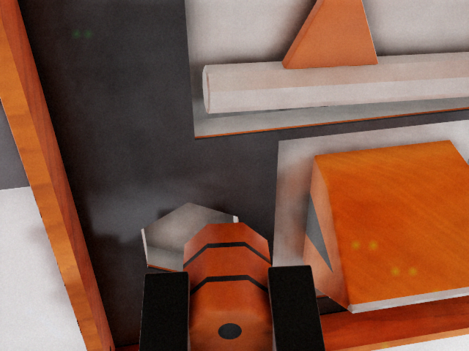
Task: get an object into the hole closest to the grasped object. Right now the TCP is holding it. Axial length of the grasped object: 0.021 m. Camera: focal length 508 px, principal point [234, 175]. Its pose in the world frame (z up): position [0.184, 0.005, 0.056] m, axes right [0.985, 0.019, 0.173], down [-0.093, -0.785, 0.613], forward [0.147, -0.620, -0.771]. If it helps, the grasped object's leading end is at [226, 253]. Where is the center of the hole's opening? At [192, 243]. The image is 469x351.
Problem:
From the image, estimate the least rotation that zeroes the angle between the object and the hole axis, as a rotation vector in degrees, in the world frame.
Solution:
[7, 8, 0]
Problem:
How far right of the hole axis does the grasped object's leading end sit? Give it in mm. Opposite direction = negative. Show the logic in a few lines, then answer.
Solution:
Leading end at [226, 253], hole at [192, 243]
Gap along the axis ≈ 4.1 mm
Pushed straight in, it lands at [223, 237]
Its miss has a component of 31.2 px right
Scale that way ≈ 5.25 px/mm
Offset = 31.2 / 5.25 = 5.9 mm
So: +5.9
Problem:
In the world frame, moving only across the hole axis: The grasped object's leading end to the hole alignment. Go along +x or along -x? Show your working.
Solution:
Move right ≈ -5.9 mm, along [0.99, 0.11, 0.00]
Move farther from the camera ≈ -0.2 mm, along [0.11, -0.99, 0.00]
x: -5.9 × 0.99 + -0.2 × 0.11 = -5.9 mm
So: -x
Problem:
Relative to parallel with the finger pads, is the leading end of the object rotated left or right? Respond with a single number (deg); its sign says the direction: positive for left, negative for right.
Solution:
0
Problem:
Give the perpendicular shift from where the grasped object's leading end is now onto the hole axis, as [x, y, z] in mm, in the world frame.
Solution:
[-5.9, -0.5, 0.0]
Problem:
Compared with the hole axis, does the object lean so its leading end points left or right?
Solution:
Right
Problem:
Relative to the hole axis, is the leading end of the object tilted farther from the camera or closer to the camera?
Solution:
Farther
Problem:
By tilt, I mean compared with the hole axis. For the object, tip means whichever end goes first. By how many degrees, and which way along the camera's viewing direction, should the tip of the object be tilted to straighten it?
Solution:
7° toward the camera
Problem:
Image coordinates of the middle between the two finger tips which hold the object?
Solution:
[228, 281]
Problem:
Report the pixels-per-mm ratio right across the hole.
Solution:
5.3
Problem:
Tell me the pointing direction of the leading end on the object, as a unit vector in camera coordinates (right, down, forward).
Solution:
[-0.04, -0.53, 0.85]
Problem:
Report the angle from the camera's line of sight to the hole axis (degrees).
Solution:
46
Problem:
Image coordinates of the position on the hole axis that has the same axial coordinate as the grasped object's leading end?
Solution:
[194, 259]
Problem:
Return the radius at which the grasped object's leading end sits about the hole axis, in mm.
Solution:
5.9
